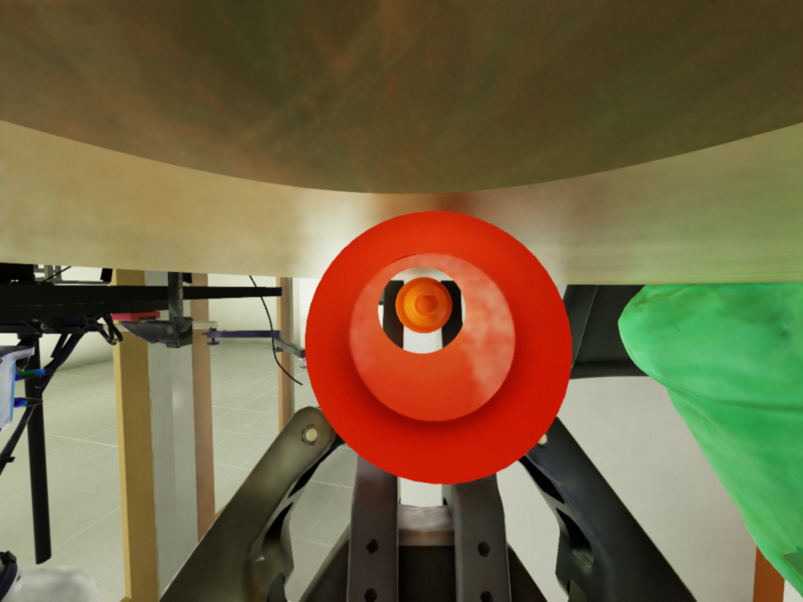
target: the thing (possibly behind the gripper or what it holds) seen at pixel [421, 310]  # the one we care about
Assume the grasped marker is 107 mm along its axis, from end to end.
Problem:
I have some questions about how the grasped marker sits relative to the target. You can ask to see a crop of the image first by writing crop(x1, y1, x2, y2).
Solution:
crop(330, 220, 520, 410)
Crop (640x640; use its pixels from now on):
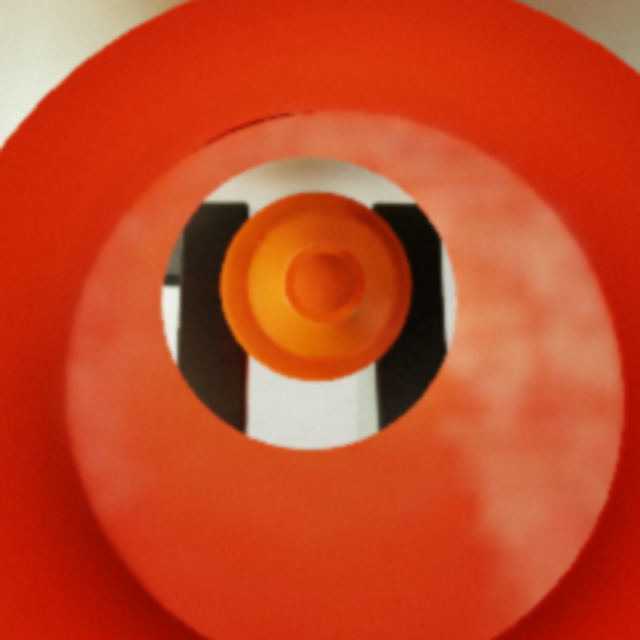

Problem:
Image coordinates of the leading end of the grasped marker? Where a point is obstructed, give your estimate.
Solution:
(328, 281)

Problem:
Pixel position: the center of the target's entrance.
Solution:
(308, 303)

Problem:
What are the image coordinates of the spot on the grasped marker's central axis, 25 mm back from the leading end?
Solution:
(312, 287)

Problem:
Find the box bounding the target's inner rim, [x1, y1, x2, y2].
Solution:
[164, 159, 453, 446]

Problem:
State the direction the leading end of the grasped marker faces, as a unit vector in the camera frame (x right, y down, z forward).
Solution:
[-0.03, -0.03, -1.00]

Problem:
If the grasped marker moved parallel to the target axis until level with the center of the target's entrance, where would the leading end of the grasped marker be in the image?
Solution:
(357, 311)

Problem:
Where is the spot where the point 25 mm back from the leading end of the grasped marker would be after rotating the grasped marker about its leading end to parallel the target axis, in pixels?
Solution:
(315, 268)

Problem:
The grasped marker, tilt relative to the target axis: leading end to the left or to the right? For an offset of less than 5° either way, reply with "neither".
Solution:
neither

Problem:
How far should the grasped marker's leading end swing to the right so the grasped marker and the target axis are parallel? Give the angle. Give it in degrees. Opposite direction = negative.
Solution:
-1

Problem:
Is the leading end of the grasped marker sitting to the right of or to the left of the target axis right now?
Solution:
right

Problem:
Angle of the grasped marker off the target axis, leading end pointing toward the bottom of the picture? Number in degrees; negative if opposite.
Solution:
-4

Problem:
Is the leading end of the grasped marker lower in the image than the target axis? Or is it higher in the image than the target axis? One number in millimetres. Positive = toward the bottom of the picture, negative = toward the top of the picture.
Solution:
0.3
